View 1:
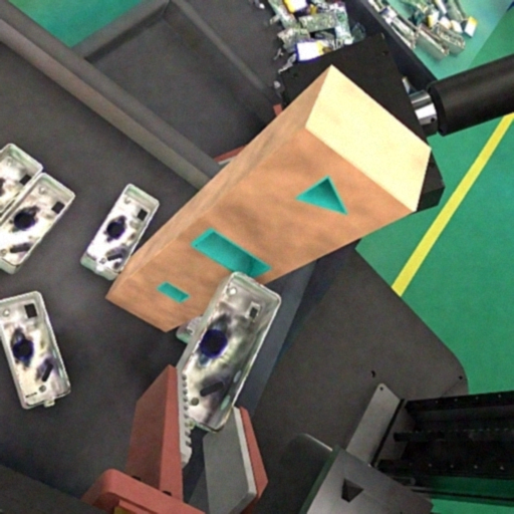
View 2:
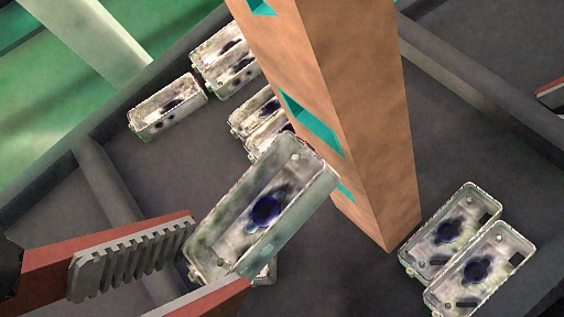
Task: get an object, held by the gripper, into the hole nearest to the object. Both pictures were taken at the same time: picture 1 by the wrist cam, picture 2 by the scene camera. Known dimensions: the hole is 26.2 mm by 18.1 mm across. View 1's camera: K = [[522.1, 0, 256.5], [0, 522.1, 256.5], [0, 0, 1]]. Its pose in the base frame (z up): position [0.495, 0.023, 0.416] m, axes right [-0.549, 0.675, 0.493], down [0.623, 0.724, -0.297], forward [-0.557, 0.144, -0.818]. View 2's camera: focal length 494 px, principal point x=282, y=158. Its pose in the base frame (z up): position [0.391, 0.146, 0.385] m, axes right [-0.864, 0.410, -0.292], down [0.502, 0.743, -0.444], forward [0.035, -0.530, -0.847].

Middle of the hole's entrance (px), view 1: x=230, y=256
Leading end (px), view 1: x=254, y=283
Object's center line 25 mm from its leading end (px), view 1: x=226, y=339
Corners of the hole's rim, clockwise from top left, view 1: x=194, y=246, x=213, y=231, x=267, y=266, x=245, y=278
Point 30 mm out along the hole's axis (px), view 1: x=201, y=319
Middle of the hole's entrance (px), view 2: x=311, y=122
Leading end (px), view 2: x=316, y=150
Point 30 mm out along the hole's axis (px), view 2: x=251, y=180
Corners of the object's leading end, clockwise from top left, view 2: x=289, y=126, x=327, y=158, x=343, y=174, x=307, y=143
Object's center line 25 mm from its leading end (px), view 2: x=267, y=205
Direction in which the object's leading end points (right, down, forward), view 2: [0.67, -0.75, -0.02]
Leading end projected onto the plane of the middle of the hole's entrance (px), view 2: x=332, y=135
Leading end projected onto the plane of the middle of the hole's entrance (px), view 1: x=260, y=268
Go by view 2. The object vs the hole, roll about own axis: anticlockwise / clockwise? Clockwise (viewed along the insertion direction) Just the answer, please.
Anticlockwise
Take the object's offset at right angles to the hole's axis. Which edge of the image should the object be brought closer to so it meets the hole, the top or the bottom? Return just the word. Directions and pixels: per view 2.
top
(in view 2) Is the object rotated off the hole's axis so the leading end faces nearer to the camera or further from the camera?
Nearer
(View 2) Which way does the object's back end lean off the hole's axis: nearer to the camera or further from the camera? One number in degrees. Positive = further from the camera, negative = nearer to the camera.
+8
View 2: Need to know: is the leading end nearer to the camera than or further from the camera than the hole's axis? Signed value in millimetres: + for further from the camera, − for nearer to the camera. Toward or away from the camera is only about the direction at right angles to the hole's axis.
-10.4
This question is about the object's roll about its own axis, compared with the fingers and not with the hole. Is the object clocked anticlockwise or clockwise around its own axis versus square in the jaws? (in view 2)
Anticlockwise
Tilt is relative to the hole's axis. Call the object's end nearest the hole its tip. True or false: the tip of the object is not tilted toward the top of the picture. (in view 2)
False
